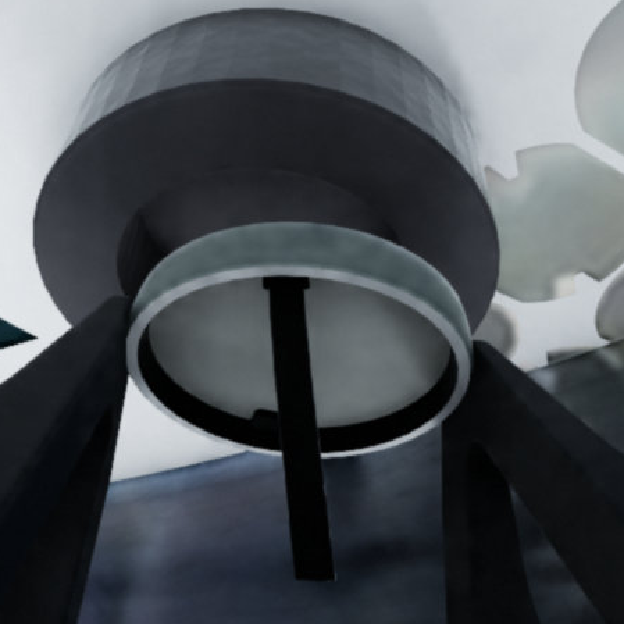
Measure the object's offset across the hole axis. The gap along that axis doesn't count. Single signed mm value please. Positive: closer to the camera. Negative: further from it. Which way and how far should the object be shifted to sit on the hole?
-10.4
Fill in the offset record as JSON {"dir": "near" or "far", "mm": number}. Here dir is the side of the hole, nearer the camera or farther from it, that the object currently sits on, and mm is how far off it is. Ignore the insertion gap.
{"dir": "near", "mm": 10.4}
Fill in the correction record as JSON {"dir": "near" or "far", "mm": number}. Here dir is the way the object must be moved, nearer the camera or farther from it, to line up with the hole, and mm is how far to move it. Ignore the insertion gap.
{"dir": "far", "mm": 10.4}
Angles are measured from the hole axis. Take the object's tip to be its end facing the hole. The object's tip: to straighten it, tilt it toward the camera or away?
Away, by 3°.
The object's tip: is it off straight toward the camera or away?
Toward, by 3°.
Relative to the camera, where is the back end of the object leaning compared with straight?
Away from the camera
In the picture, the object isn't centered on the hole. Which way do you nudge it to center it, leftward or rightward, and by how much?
Leftward, 6.6 mm
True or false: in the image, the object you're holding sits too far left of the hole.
False
